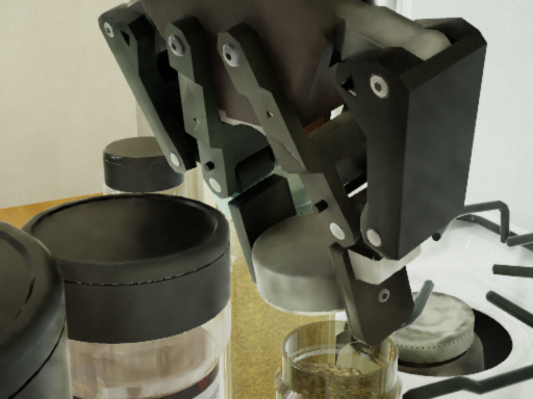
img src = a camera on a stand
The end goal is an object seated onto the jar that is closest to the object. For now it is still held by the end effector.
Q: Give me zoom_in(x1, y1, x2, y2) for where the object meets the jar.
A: zoom_in(150, 99, 450, 399)
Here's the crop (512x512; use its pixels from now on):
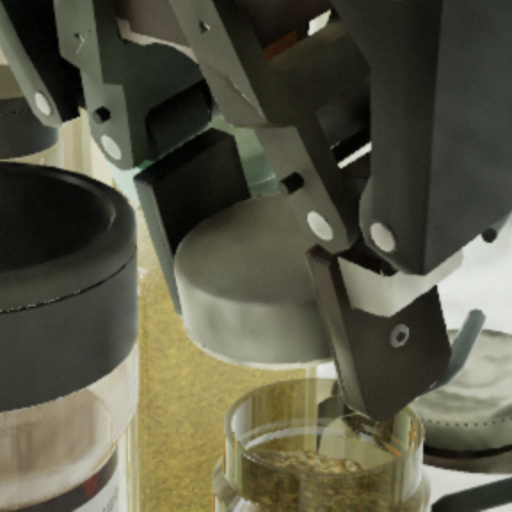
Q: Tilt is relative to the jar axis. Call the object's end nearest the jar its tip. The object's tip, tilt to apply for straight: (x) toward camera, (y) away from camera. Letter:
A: x
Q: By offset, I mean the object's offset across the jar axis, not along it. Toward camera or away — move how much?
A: 1 mm toward the camera.
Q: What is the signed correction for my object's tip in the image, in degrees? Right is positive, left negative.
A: -9°
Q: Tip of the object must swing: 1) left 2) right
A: 1
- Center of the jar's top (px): [323, 423]
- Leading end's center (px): [299, 303]
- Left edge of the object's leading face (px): [183, 314]
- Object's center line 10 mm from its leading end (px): [292, 258]
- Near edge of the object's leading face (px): [299, 370]
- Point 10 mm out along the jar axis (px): [324, 378]
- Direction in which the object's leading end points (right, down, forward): [0.16, 0.89, 0.43]
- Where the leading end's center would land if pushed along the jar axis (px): [296, 419]
